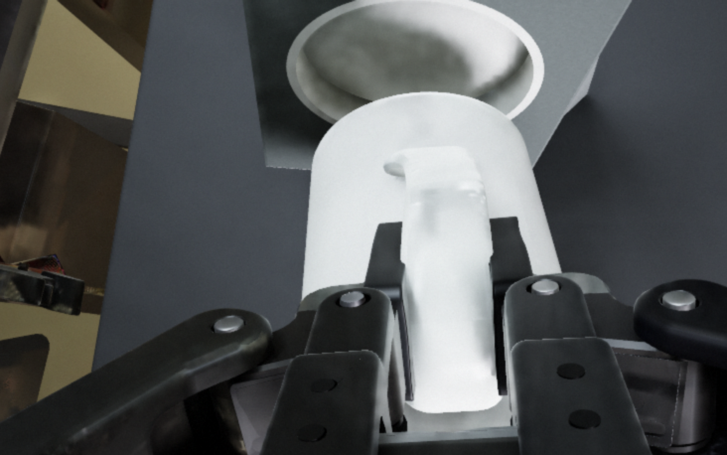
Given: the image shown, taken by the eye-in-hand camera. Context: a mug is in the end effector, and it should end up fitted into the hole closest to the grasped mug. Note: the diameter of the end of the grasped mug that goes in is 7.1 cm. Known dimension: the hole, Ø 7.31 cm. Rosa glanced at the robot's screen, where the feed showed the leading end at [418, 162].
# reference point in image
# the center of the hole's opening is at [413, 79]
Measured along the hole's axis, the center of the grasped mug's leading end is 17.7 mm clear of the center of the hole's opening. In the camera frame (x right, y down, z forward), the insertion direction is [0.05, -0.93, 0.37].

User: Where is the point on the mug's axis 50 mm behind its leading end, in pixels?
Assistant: [431, 297]
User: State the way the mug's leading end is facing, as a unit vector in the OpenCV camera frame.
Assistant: [-0.04, -0.84, 0.54]
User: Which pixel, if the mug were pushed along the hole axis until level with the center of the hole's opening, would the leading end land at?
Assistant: [419, 116]
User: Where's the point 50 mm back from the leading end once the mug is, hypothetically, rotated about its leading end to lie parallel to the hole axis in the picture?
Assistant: [413, 309]
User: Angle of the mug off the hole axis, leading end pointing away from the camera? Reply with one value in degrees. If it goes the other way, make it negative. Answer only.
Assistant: 11
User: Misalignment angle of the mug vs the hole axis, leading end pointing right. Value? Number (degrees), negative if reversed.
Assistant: -6
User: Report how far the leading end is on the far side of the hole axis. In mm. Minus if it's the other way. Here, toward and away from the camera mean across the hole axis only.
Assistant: 21.4
